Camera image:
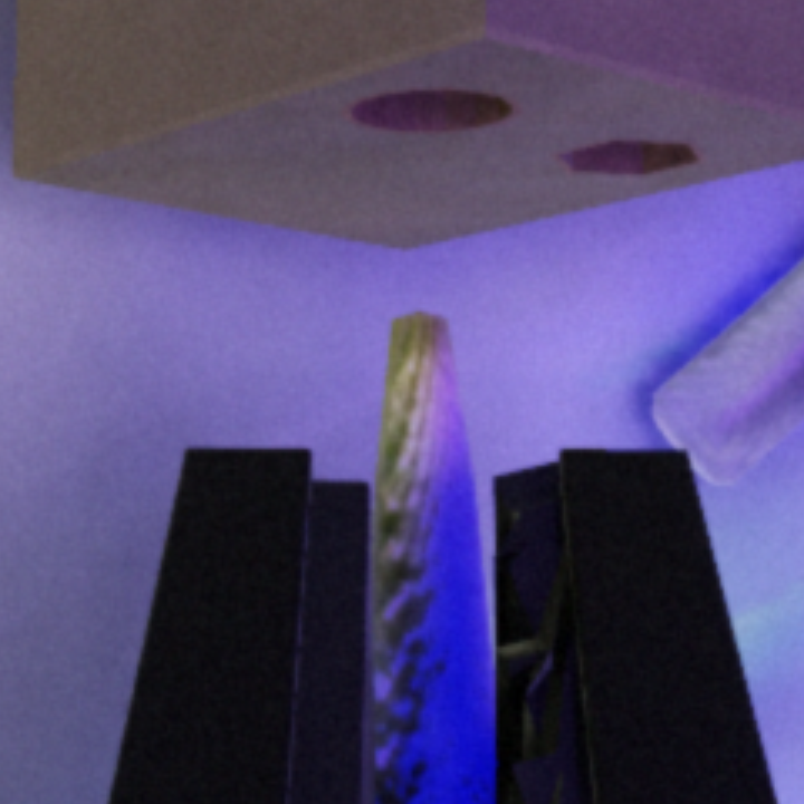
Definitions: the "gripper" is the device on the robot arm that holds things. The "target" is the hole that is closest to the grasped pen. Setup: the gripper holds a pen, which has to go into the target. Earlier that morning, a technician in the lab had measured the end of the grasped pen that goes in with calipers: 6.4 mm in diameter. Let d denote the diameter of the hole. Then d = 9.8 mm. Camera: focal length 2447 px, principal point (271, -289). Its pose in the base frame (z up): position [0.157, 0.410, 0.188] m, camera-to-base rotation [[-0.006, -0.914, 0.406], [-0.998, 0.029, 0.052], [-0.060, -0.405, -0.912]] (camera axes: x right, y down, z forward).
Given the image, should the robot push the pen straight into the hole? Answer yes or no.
No. Shift the pen 4.7 mm further from the camera. Then push it straight in.

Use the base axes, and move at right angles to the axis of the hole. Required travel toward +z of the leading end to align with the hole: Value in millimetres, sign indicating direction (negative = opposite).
-4.7

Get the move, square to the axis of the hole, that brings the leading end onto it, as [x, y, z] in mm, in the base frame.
[0.0, -1.1, -4.7]

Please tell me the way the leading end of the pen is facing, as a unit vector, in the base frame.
[1.00, 0.00, 0.03]

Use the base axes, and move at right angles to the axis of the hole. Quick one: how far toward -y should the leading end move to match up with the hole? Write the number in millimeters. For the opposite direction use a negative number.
1.1

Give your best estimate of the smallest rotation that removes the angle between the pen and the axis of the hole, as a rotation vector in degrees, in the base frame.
[0, 2, 0]

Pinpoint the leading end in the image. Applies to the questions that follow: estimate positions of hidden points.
(419, 311)

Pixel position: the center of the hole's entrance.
(431, 111)

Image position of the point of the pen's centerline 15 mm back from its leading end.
(427, 589)

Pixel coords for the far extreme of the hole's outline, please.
(431, 131)

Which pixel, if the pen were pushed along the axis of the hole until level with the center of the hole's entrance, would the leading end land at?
(413, 91)
